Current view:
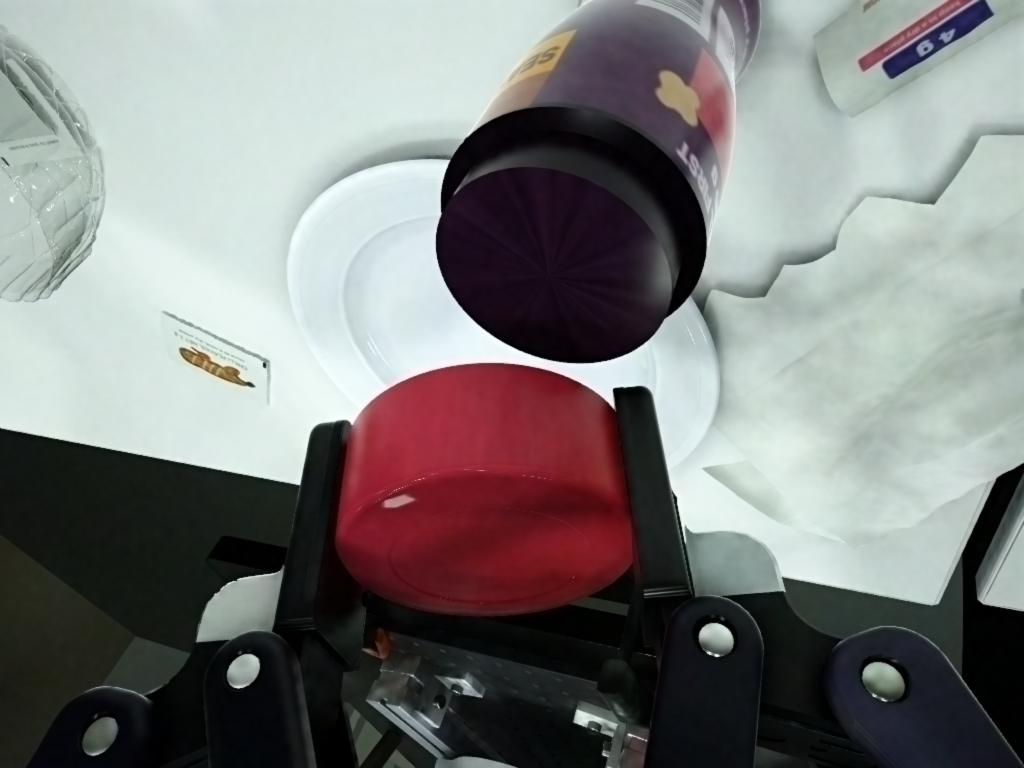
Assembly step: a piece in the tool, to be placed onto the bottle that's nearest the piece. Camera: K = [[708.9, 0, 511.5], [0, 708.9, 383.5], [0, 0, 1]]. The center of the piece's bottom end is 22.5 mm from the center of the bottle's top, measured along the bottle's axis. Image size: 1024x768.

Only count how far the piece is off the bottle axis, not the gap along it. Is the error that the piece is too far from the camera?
Yes

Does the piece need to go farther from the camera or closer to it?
Closer to the camera, by 24.4 mm.

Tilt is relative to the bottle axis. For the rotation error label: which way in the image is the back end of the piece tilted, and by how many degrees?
Right, 20°

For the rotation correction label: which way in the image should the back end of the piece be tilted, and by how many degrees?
Left, 20°

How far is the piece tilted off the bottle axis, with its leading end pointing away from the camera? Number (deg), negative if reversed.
7

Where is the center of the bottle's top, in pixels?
(548, 276)

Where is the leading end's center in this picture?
(488, 454)

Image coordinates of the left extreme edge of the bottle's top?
(436, 225)

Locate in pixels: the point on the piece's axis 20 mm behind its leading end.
(489, 556)

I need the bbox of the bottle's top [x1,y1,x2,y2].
[435, 166, 672, 364]

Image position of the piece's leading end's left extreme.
(348, 434)

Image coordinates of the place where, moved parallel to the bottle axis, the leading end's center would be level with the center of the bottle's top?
(527, 366)

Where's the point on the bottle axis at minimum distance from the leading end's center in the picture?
(505, 369)

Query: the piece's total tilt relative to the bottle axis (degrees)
21°

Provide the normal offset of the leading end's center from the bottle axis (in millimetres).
24.7 mm
